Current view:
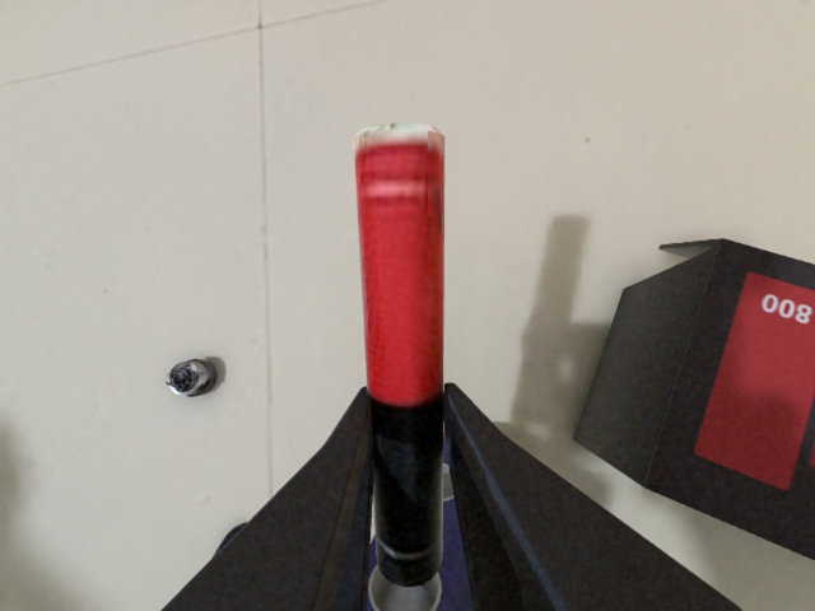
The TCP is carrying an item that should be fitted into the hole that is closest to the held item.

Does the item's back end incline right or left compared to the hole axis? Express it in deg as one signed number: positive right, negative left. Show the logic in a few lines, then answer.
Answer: Leading end at (409, 557)
50 mm back along its center line: (405, 429)
If it were straight, that would be at (409, 430)
The difference has a component of 3.2 px left
At about 3.27 px/mm, that's 3.2 / 3.27 = 1.0 mm
Its back end leans asin(1.0 / 50) = 1° that way, so its leading end points right
=> -1
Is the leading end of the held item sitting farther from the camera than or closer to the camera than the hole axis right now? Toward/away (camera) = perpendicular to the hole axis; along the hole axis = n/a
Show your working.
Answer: Leading end at (409, 557), hole at (404, 584)
Gap along the axis ≈ 15.1 mm
Pushed straight in, it lands at (409, 590)
Its miss has a component of 5.5 px closer to the camera
Scale that way ≈ 2.92 px/mm
Offset = 5.5 / 2.92 = 1.9 mm
=> closer
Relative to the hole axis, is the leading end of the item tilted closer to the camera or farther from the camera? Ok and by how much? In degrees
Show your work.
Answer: If it were straight, the item would be seen about 39° from end-on
It's seen about 40° from end-on
Its back end leans 40 - 39 = 1° farther from the camera, so its leading end points closer to the camera
=> closer, 1 deg
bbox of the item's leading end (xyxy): [377, 529, 441, 590]
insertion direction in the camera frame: [0.00, 0.96, 0.26]
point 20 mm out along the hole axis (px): (404, 540)
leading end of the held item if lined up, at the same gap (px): (404, 552)
